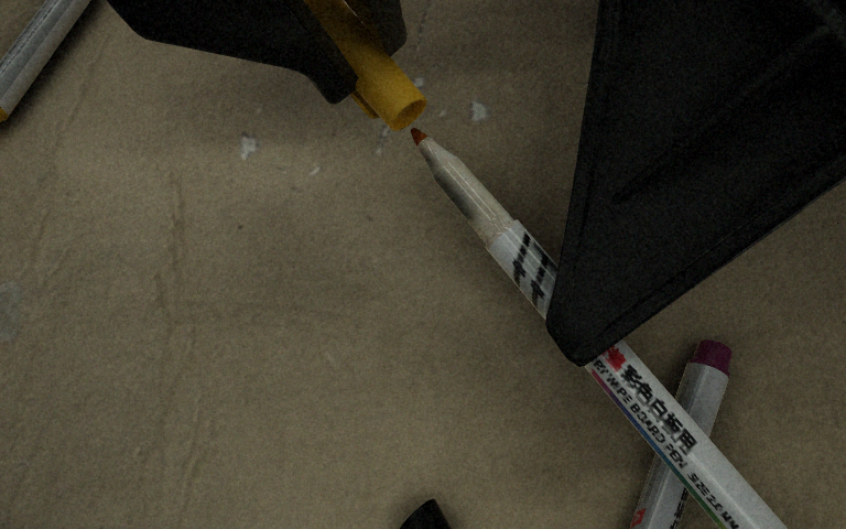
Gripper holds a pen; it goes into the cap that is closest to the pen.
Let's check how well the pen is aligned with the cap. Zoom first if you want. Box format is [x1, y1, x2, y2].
[350, 80, 490, 220]
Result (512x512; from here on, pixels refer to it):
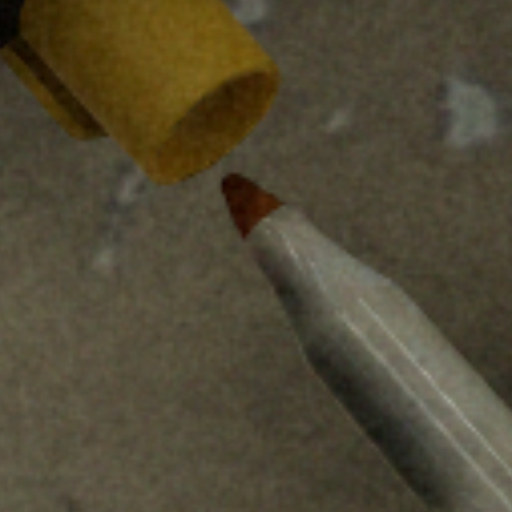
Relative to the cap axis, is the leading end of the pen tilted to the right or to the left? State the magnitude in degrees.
0°
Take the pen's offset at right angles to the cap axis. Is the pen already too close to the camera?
No
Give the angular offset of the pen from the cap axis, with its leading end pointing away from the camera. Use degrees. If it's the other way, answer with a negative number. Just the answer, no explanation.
0
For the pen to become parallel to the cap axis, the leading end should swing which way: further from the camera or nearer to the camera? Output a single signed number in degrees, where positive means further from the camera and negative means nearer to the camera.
0
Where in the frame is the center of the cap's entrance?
(216, 126)
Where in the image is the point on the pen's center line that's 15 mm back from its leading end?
(369, 344)
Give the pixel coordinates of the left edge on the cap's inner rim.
(160, 175)
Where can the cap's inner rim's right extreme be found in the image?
(271, 76)
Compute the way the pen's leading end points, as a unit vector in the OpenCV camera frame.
[-0.62, -0.75, 0.22]
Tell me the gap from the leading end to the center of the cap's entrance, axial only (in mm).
0.8 mm
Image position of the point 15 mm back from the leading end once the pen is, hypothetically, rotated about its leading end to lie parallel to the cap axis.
(370, 344)
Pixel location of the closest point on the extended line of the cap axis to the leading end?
(223, 135)
